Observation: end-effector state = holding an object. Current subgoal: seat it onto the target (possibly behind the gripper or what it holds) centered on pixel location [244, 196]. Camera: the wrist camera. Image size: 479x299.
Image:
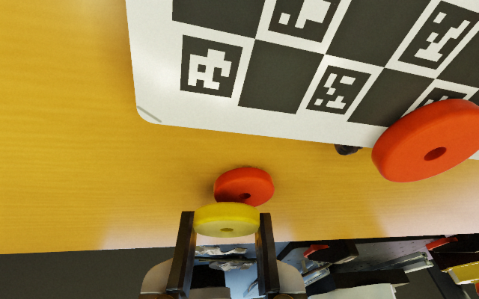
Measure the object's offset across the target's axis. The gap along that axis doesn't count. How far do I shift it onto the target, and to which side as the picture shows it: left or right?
11.5 mm to the right
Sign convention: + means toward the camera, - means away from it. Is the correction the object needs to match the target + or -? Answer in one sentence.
The correction is -.
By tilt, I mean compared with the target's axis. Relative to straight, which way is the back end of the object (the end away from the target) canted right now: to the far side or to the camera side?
Far side
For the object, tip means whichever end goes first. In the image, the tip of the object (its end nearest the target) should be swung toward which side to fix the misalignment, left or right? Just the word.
left
